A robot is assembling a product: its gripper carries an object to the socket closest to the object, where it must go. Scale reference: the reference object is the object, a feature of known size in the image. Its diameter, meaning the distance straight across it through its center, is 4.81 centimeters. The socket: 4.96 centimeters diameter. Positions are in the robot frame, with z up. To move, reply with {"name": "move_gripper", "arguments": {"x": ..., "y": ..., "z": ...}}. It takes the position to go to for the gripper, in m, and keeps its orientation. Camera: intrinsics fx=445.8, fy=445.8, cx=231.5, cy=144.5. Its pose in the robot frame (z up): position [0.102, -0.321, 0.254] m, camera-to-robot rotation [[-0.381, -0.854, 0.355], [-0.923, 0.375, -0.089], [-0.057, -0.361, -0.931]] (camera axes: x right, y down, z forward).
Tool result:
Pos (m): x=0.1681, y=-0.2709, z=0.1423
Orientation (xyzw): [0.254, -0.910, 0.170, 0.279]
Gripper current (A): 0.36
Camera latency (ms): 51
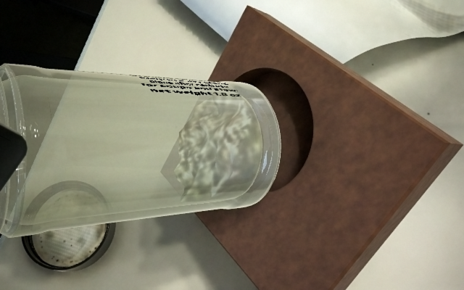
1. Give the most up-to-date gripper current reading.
0.36 A
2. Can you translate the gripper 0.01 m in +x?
{"name": "move_gripper", "arguments": {"x": 0.1781, "y": -0.2709, "z": 0.1423}}
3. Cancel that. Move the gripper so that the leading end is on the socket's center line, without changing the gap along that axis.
{"name": "move_gripper", "arguments": {"x": 0.1713, "y": -0.2754, "z": 0.1462}}
